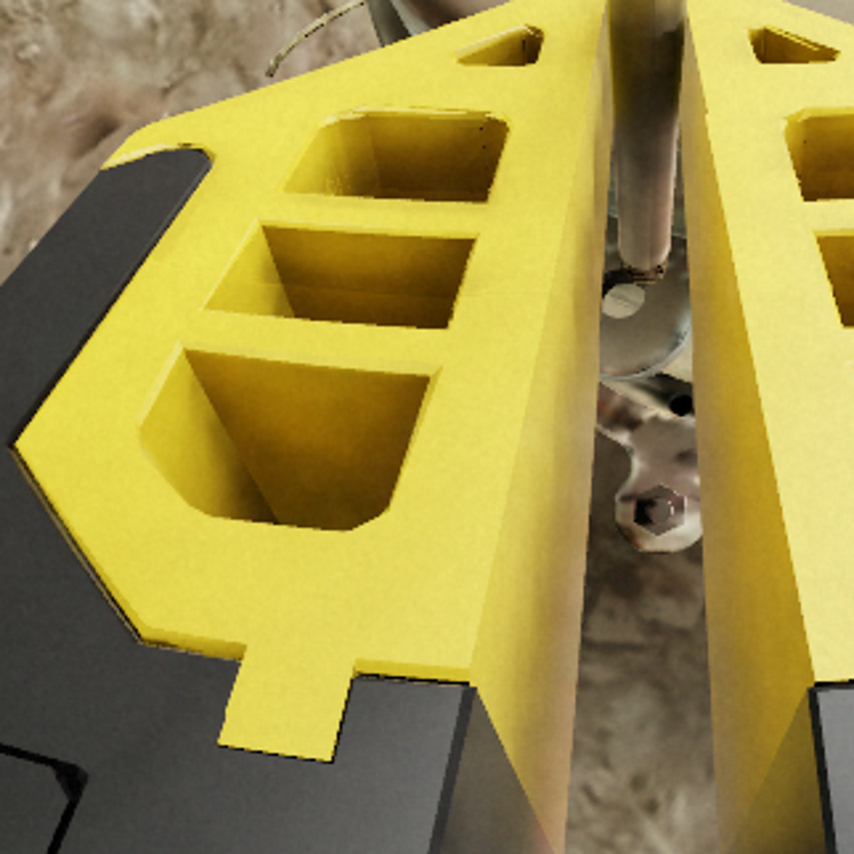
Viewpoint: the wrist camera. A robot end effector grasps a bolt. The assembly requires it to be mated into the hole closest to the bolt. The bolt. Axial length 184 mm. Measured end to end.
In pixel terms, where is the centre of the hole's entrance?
(619, 293)
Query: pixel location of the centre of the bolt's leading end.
(643, 265)
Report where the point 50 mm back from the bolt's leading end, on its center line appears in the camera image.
(645, 95)
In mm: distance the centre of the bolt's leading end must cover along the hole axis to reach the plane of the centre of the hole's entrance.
Unclear from nearly end-on: probably 0 to 15 mm. A side view would help.
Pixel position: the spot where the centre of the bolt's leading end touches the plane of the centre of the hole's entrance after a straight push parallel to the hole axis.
(648, 275)
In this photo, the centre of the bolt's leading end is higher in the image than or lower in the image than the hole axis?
Higher
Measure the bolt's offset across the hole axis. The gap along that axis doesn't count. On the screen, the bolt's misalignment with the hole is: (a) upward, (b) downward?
(a) upward
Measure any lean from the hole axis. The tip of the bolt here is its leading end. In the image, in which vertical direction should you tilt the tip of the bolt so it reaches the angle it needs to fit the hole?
Up
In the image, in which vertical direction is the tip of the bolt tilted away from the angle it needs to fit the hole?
Down
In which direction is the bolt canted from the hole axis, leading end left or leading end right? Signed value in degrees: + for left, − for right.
+4
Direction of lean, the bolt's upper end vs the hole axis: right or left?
Right
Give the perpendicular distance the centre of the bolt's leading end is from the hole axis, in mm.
4.0 mm
